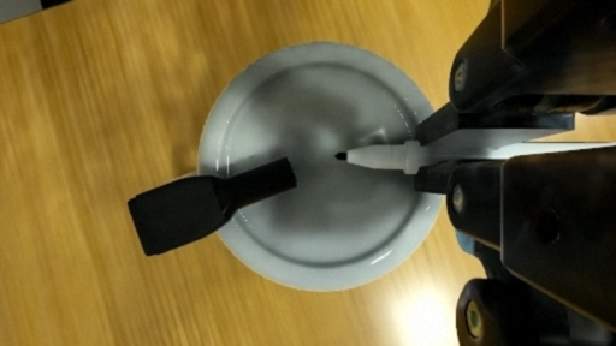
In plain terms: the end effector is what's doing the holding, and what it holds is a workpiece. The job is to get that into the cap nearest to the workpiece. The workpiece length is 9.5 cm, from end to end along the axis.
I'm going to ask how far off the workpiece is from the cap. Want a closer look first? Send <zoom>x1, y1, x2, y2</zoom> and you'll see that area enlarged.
<zoom>220, 10, 440, 230</zoom>
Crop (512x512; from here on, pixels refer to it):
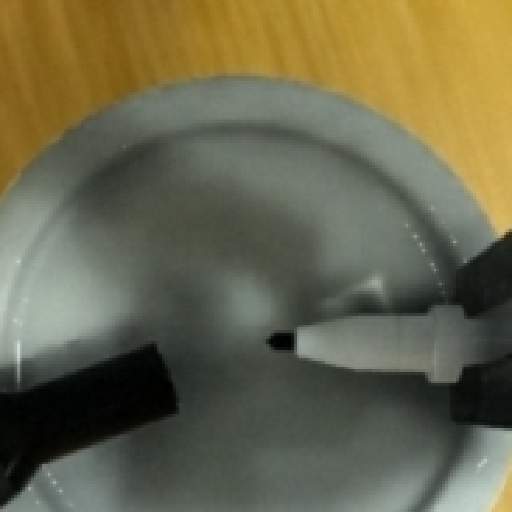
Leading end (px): x=264, y=341
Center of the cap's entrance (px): x=168, y=376
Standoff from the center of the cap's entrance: 13 mm
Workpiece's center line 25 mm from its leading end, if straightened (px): x=443, y=273
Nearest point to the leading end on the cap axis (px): x=266, y=339
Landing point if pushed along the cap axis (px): x=169, y=376
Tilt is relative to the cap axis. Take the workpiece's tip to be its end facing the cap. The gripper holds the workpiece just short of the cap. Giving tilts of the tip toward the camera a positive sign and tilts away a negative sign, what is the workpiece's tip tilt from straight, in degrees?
-8°
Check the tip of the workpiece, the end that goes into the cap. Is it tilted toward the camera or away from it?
Away from it
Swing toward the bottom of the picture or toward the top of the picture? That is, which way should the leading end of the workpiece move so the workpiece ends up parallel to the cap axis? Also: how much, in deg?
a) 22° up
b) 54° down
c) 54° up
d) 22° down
d
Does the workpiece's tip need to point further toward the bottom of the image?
Yes
